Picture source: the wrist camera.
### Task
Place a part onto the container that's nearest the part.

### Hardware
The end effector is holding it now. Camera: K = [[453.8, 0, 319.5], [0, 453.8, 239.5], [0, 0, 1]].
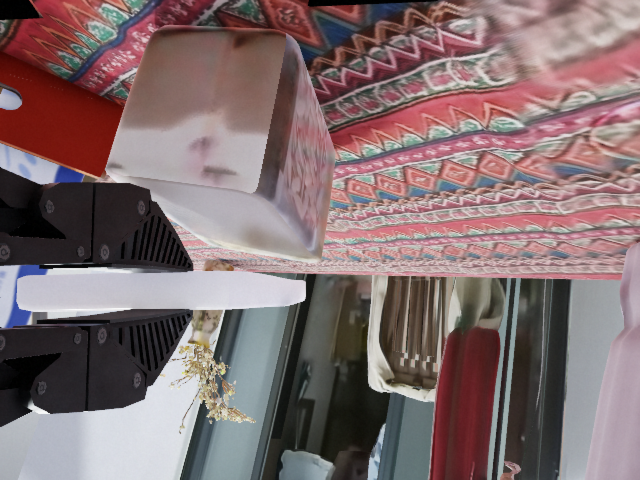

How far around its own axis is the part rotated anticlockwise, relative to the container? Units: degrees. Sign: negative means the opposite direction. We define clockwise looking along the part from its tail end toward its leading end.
-4
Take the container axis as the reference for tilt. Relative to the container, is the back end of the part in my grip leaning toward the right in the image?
Yes
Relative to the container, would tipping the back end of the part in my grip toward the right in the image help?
No
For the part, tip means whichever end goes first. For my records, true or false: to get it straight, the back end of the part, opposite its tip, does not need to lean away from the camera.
True
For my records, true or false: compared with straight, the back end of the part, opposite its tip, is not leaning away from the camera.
False
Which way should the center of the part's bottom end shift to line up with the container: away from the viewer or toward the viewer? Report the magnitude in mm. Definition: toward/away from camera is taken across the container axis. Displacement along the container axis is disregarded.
Hard to tell from this view: probably between 1.0 mm toward and 11.0 mm away. A closer look or another angle would help.
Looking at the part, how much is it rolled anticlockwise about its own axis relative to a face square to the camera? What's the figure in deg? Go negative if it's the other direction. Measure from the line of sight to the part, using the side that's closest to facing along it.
25
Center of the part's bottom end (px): (185, 276)
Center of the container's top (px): (230, 225)
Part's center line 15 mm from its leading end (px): (184, 300)
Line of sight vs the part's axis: 88°
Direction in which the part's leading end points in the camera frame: [-0.02, -0.99, 0.11]
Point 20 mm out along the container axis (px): (222, 253)
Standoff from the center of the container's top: 41.7 mm
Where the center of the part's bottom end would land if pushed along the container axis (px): (202, 215)
